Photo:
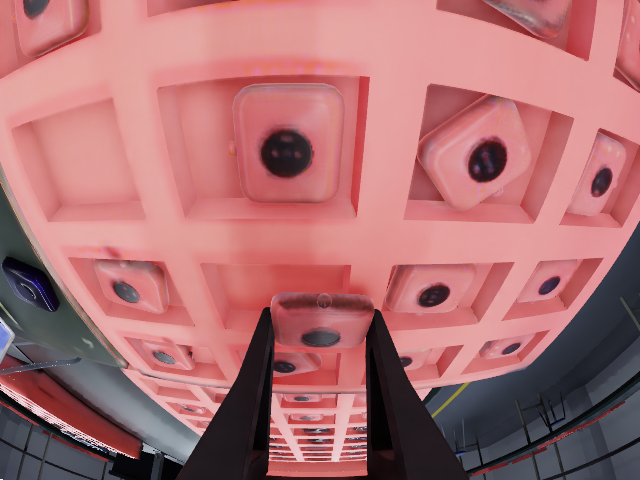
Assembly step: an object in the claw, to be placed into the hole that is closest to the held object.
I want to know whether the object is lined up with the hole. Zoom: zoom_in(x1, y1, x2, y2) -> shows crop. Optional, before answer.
zoom_in(140, 90, 520, 470)
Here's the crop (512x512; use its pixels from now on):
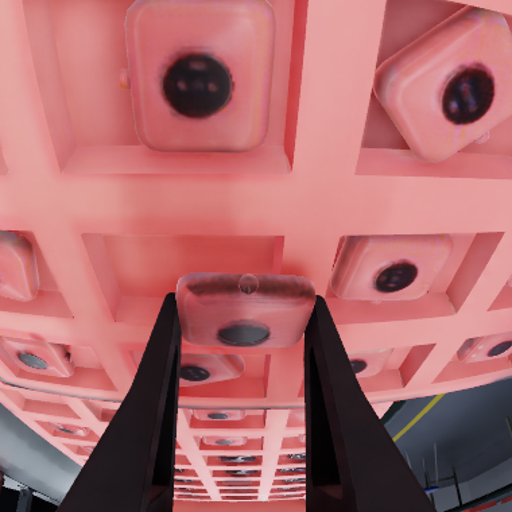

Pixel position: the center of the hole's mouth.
[186, 286]

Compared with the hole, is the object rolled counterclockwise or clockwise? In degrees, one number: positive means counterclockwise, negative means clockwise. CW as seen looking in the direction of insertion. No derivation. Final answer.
-3

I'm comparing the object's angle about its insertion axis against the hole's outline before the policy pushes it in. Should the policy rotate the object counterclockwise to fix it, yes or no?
Yes.

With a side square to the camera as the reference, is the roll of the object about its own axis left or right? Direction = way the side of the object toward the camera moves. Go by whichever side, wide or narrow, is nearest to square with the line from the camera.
Right

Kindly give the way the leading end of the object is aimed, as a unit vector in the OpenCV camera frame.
[0.00, -0.70, 0.72]

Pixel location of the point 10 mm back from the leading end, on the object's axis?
[244, 330]

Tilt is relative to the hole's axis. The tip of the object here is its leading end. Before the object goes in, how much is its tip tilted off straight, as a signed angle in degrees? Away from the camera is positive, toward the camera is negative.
-5°

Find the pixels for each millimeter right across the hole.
3.0

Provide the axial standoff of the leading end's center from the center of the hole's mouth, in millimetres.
6.7 mm

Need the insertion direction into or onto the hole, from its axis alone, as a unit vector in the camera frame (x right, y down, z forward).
[-0.02, -0.64, 0.77]

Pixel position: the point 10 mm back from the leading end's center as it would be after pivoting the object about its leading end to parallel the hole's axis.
[244, 329]

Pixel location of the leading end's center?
[243, 303]

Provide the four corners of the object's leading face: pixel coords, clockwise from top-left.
[175, 268], [318, 273], [298, 328], [182, 325]

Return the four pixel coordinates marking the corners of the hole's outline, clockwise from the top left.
[79, 231], [287, 234], [274, 326], [112, 322]

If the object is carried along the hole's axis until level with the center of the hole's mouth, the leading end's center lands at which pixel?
[243, 286]

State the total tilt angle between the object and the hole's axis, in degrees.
5°
